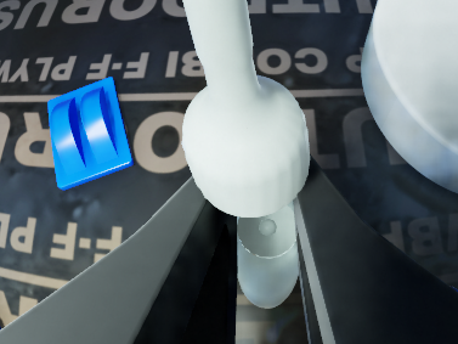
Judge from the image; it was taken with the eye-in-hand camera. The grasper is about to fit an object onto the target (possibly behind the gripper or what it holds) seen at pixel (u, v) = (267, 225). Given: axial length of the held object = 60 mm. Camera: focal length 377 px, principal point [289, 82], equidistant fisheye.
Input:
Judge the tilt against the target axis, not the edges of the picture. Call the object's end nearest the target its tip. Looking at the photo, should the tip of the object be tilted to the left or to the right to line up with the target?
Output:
To the left.
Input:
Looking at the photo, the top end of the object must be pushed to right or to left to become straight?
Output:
right
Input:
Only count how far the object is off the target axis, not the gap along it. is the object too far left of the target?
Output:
yes
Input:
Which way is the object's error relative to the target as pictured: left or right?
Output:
Left
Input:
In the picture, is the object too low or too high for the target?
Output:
It's too high in the picture.
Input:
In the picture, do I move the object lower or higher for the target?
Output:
Move it lower in the picture.
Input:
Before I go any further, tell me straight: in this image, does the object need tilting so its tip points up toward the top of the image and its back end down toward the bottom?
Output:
Yes
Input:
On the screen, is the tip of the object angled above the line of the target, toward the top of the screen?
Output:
No
